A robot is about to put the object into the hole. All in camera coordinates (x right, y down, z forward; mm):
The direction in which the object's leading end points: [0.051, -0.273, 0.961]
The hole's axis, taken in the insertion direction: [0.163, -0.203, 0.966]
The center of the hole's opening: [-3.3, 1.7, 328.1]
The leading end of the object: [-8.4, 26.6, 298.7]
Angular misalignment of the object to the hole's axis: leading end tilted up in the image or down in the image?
up
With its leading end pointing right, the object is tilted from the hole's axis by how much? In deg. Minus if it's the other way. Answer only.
-6
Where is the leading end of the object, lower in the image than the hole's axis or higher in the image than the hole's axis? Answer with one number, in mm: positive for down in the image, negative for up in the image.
18.4
